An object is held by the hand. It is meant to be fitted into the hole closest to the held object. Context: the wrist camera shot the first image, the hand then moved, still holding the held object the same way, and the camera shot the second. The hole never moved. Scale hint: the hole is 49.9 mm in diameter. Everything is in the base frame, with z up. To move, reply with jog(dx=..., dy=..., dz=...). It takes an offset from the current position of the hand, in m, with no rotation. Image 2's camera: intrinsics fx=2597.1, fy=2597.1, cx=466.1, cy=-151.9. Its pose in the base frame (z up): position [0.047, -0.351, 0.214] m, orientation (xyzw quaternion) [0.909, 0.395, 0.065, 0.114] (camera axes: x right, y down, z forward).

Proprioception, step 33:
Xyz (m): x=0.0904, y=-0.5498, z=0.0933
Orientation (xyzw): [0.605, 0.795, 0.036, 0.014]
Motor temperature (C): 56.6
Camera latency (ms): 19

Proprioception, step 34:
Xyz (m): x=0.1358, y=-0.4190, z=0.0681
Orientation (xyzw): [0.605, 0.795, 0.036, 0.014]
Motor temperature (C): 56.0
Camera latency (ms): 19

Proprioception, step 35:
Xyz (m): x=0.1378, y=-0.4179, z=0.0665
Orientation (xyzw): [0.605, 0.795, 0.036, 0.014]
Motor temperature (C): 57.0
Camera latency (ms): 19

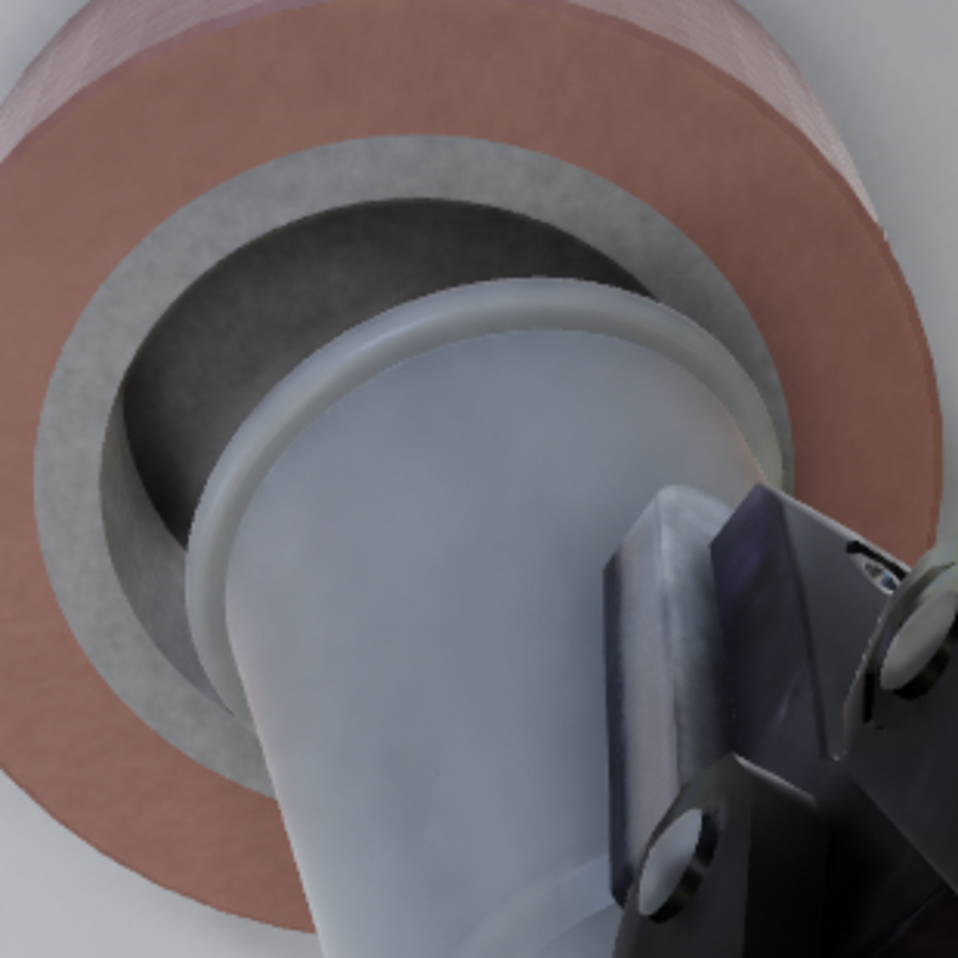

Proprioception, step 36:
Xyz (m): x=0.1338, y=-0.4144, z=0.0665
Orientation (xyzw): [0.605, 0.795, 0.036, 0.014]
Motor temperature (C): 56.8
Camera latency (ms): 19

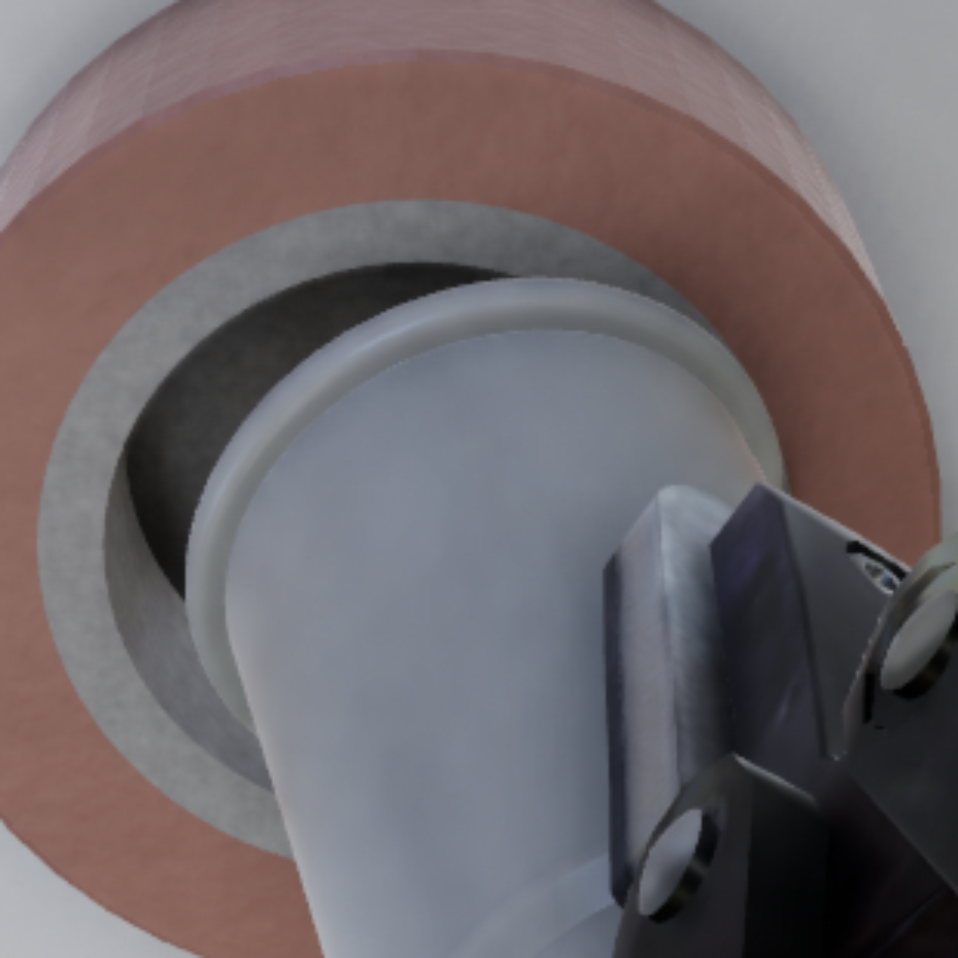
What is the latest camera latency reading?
19 ms
